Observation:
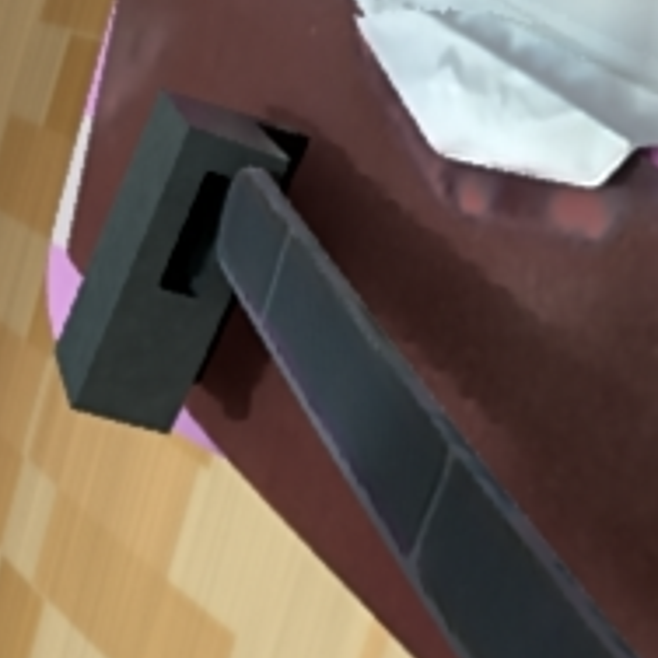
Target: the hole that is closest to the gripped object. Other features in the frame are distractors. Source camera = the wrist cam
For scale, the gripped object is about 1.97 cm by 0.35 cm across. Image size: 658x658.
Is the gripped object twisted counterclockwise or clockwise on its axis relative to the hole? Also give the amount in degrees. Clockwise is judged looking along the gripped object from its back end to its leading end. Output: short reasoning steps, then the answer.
Across its leading end, its midline runs from (223, 231) to (242, 171)
Matched to the hole, that would run from (219, 230) to (246, 172)
So it's rolled about 7° counterclockwise
Final answer: Counterclockwise, 7°
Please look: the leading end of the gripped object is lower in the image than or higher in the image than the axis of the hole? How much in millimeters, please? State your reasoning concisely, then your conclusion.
Leading end at (233, 201), hole at (202, 235)
Gap along the axis ≈ 0.9 mm
Pushed straight in, it lands at (231, 200)
Its miss has a component of 32.7 px up in the image
Scale that way ≈ 4.95 px/mm
Offset = 32.7 / 4.95 = 6.6 mm
Final answer: Higher, 6.6 mm
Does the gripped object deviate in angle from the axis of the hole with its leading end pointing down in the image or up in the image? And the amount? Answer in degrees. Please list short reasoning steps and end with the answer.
Leading end at (233, 201)
50 mm back along its center line: (319, 334)
If it were straight, that would be at (314, 311)
The difference has a component of 25.0 px down in the image
At about 5.82 px/mm, that's 25.0 / 5.82 = 4.3 mm
Its back end leans asin(4.3 / 50) = 5° that way, so its leading end points up in the image
Final answer: Up, 5°
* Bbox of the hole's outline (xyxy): [156, 169, 249, 300]
